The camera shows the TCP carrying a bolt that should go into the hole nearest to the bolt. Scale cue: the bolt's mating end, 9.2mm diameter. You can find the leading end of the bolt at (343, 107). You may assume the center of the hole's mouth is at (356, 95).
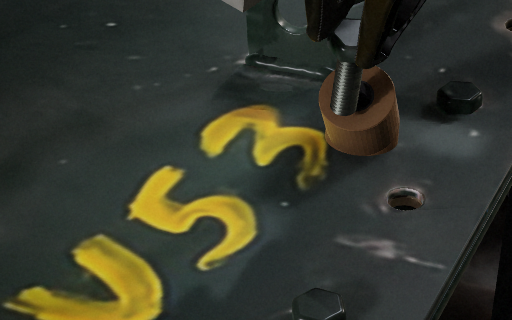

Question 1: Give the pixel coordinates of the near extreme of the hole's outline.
(359, 109)
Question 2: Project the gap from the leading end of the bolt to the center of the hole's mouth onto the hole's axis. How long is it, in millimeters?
4.1 mm
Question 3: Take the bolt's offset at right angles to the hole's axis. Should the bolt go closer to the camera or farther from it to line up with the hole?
Farther
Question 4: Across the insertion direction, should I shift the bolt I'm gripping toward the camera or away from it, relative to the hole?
I should shift it away from the camera.
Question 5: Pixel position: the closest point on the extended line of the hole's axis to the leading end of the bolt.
(355, 90)
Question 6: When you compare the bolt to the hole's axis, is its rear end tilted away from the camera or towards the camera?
away
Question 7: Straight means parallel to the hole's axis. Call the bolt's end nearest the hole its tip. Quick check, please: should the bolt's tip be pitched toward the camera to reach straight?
No
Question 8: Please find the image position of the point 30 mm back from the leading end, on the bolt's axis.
(353, 45)
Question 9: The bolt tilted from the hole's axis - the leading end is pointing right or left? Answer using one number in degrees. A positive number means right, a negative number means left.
-16
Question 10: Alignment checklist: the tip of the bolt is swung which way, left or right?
left
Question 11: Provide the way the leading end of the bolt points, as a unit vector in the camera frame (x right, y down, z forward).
[-0.06, 0.65, 0.76]
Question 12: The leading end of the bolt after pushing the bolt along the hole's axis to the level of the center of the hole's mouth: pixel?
(344, 113)
